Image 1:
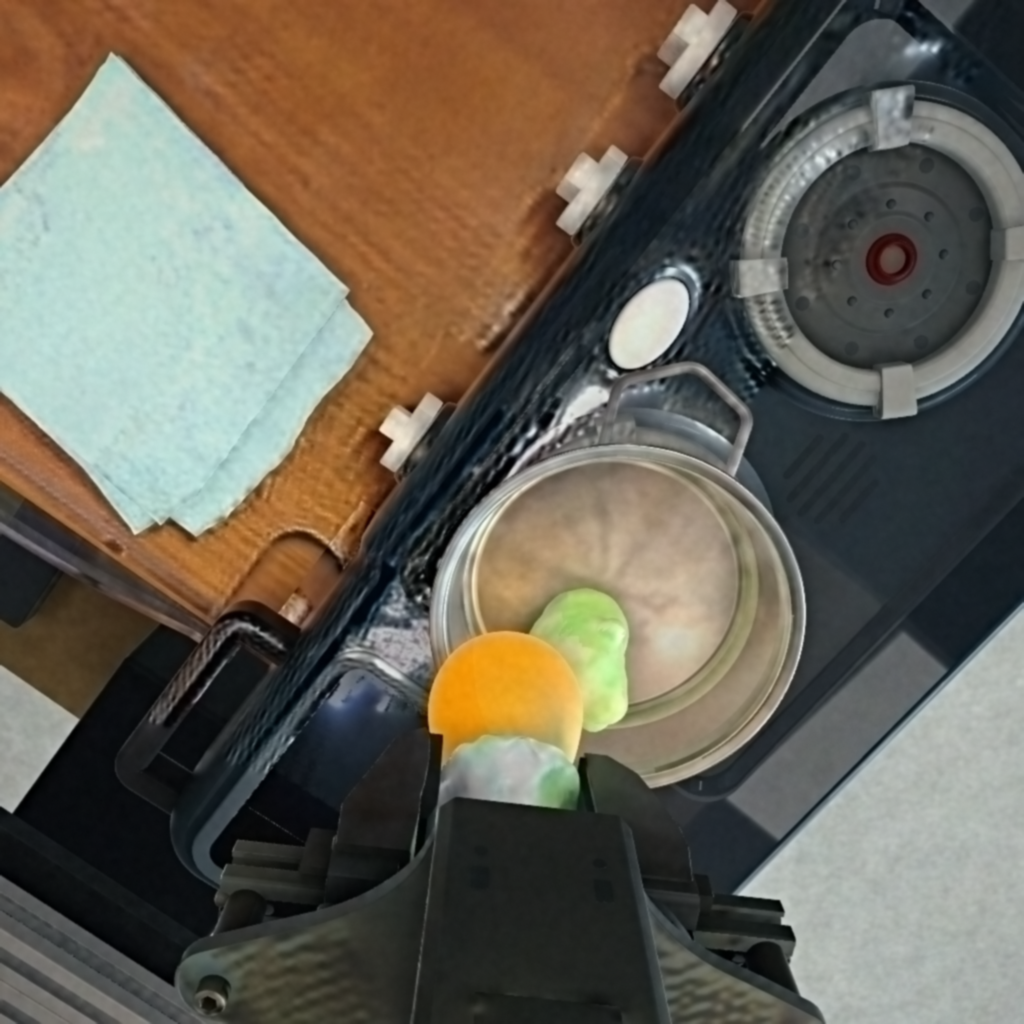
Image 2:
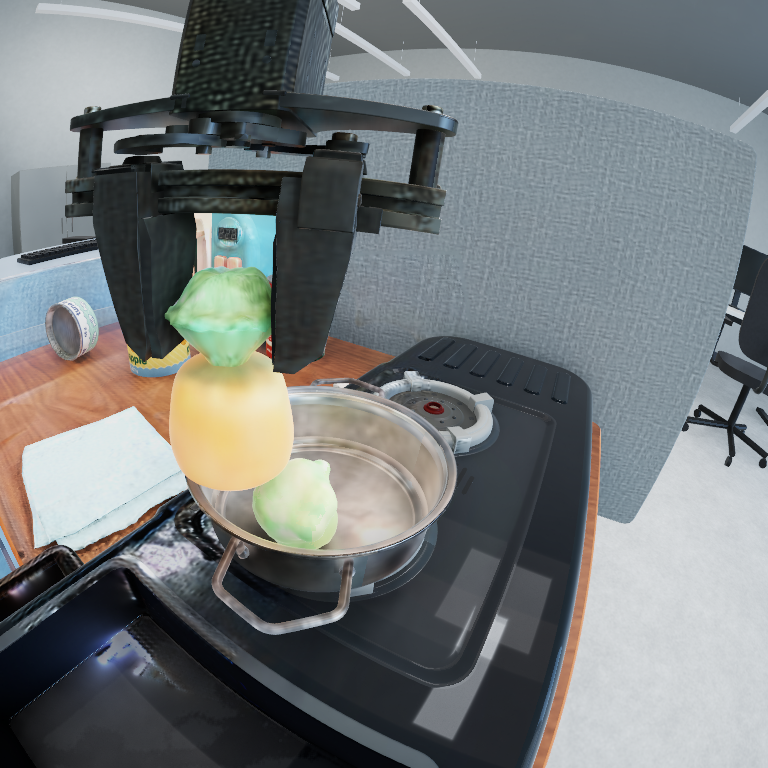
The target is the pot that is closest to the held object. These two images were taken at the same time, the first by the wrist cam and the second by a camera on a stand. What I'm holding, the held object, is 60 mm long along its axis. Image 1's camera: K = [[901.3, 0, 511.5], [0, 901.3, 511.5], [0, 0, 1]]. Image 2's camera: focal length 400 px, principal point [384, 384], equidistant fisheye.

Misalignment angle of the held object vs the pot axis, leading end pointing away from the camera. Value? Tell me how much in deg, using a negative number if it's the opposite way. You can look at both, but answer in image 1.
-1

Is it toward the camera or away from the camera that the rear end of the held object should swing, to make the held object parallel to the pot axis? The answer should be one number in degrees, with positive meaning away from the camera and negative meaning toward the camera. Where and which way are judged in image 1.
-1

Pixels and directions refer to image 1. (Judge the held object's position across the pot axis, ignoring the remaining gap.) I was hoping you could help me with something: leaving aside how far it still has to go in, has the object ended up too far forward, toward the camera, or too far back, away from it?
back

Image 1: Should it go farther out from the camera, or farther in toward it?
Farther in toward the camera, 12 mm.

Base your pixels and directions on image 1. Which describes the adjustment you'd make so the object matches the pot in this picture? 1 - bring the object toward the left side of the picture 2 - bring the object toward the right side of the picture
2

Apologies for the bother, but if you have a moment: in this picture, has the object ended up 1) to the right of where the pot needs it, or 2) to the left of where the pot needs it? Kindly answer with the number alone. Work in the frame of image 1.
2

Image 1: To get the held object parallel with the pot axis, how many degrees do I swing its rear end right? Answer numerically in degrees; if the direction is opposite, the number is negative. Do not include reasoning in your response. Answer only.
-1
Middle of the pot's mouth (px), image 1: [617, 628]
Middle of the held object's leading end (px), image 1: [505, 693]
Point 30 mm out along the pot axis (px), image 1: [629, 679]
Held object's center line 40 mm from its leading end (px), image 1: [505, 780]
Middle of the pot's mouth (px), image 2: [322, 448]
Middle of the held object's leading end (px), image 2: [233, 455]
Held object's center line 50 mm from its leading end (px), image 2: [227, 302]
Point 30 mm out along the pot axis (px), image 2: [325, 374]
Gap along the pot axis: 8 mm
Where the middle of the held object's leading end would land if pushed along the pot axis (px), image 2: [235, 473]
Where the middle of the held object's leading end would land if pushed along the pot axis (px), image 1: [506, 680]
